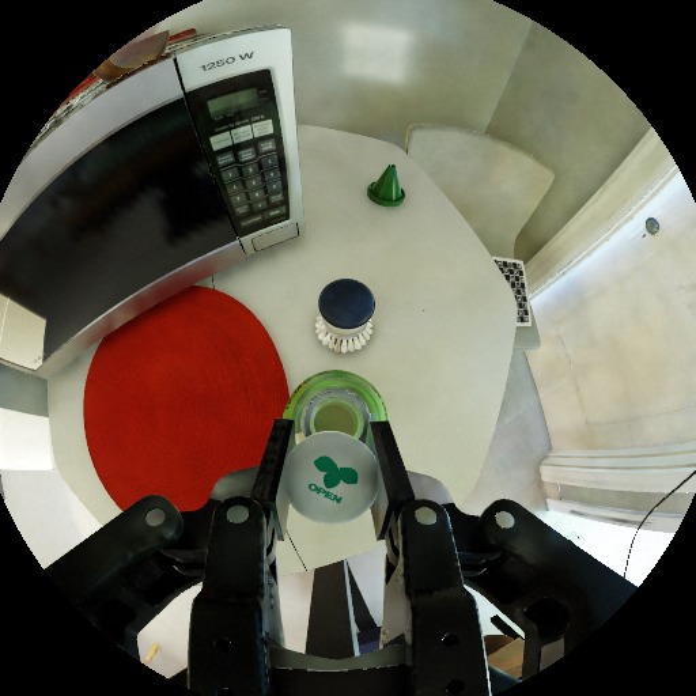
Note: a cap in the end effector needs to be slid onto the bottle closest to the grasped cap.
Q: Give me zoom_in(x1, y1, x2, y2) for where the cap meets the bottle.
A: zoom_in(170, 310, 440, 580)
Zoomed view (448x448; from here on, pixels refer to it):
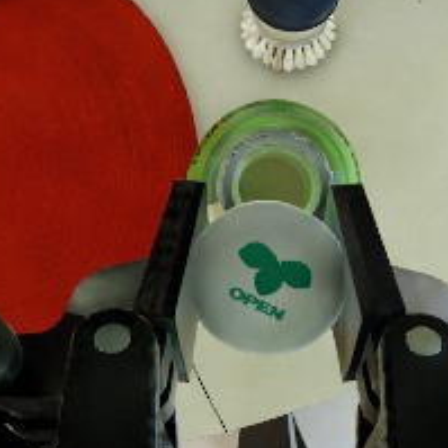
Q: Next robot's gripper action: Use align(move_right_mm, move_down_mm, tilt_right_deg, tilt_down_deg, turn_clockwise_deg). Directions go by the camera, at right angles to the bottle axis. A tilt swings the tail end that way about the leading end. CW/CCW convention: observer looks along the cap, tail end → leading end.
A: align(2.4, -17.7, -1, 0, 0)
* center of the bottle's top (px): (276,187)
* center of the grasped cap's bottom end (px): (265,267)
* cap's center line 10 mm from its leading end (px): (266,275)
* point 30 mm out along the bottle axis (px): (279,185)
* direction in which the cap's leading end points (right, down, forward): [-0.08, 0.30, 0.95]
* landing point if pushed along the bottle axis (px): (266,262)
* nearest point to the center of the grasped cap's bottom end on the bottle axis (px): (277,187)
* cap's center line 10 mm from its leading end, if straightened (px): (265,275)
